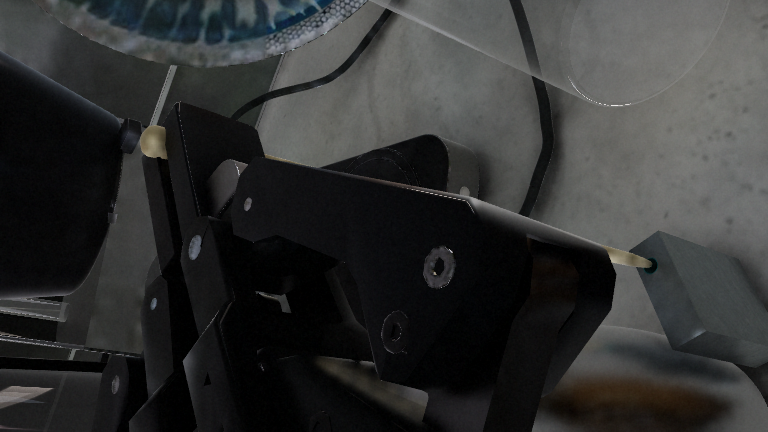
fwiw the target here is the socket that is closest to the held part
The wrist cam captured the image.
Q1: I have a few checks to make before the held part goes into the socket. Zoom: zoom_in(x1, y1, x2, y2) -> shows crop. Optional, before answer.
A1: zoom_in(590, 220, 690, 320)
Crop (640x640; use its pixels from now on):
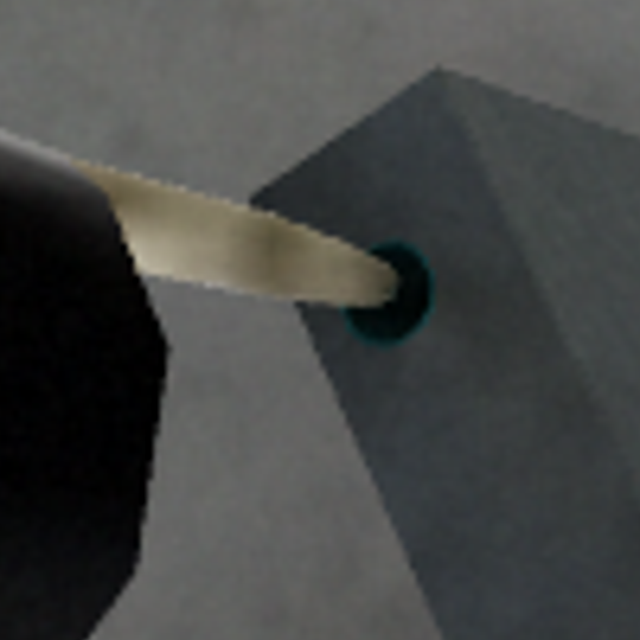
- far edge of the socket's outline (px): (347, 281)
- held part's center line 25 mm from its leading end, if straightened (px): (138, 207)
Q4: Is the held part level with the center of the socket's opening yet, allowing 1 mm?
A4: yes
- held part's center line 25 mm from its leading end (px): (183, 235)
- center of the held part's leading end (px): (385, 285)
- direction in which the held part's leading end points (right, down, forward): [0.73, 0.16, 0.67]
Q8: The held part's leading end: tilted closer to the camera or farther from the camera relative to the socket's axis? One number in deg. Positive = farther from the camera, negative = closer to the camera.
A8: +8.4
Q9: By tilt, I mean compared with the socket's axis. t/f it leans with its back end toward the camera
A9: true
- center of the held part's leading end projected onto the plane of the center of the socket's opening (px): (391, 287)
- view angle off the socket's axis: 36.9°
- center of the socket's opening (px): (387, 294)
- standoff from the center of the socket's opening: 1 mm
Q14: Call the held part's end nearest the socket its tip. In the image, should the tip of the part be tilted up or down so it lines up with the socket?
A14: down
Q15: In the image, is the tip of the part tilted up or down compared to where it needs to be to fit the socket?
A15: up
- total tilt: 8.6°
